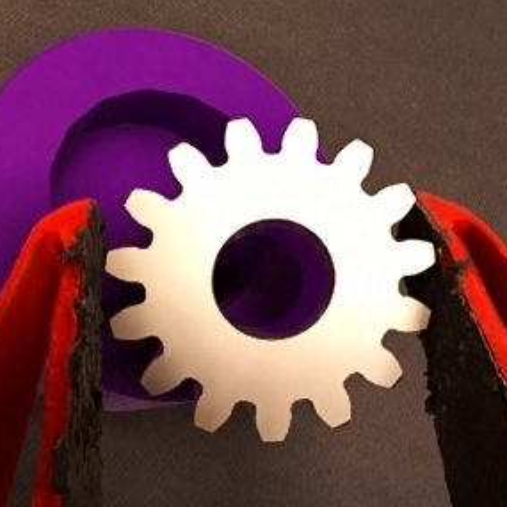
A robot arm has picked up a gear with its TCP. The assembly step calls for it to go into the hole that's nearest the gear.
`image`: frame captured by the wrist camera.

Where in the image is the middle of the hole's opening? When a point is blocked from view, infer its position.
[170, 198]

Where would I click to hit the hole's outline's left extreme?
[48, 182]

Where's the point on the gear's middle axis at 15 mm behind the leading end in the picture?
[265, 280]

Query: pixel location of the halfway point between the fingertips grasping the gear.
[260, 237]

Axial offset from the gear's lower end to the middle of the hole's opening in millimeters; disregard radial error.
10.5 mm

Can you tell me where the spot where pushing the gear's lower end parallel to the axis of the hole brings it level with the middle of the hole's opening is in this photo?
[228, 294]

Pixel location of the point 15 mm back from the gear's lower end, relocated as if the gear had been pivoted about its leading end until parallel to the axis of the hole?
[302, 256]

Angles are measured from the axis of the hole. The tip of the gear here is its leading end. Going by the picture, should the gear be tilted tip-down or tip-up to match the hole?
tip-down

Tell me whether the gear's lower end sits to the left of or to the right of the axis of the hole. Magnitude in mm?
right, 10.4 mm

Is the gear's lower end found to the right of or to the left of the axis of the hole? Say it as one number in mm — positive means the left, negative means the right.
-10.4

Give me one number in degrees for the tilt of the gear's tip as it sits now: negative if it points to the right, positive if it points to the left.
-21°

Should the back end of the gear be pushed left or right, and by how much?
Right, 21°

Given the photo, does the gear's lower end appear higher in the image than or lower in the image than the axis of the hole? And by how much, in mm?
lower, 16.9 mm

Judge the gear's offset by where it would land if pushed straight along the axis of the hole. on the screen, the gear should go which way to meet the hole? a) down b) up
b

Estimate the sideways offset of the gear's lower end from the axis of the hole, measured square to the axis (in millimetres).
19.8 mm
